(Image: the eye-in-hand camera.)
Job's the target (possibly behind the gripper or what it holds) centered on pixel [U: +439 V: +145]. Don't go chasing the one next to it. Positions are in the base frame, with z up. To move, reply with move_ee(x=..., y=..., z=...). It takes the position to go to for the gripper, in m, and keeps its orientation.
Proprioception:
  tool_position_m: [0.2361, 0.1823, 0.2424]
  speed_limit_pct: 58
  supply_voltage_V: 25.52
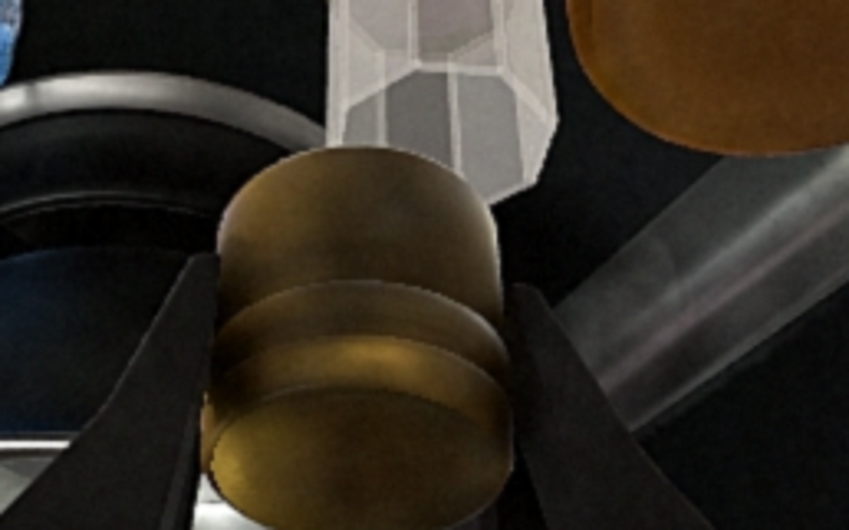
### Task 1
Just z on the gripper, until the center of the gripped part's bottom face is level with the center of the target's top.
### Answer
move_ee(x=0.2361, y=0.1823, z=0.2322)
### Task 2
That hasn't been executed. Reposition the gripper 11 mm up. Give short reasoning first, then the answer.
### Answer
Now at [0.2361, 0.1823, 0.2424]
Move by [0.0000, 0.0000, 0.0110]
x: 0.2361 + 0.0000 = 0.2361
y: 0.1823 + 0.0000 = 0.1823
z: 0.2424 + 0.0110 = 0.2534
Final answer: move_ee(x=0.2361, y=0.1823, z=0.2534)
